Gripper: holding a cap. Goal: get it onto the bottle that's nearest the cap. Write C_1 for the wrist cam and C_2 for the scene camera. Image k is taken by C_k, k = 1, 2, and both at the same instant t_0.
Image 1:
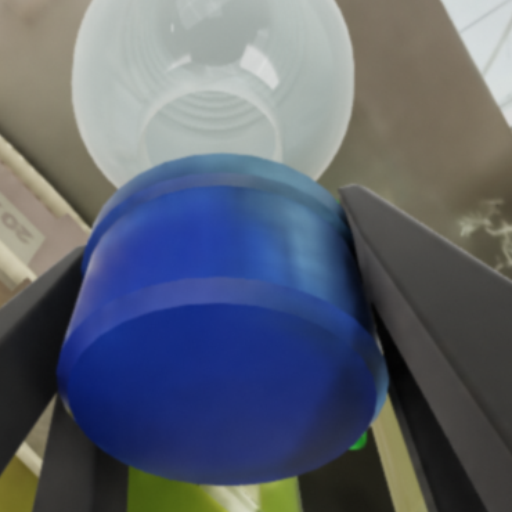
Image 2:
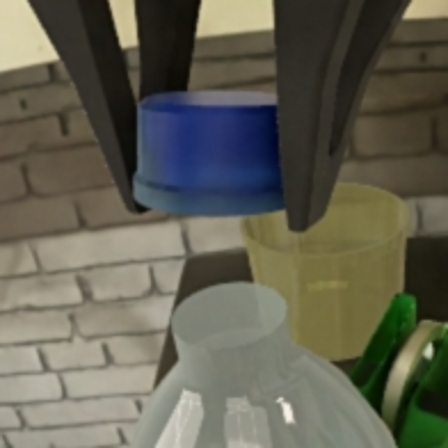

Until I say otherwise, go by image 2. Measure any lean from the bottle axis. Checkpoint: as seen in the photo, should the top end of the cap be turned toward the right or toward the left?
left
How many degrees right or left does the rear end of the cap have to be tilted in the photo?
9.2° left.
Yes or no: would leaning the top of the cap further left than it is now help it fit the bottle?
yes
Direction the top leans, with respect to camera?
Away from the camera.
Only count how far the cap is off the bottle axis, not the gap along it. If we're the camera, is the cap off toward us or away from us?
away from us
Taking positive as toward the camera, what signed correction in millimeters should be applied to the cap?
+5 mm
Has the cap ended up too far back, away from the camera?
Yes
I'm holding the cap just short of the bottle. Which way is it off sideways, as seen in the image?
Right.
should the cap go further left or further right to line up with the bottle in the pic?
further left
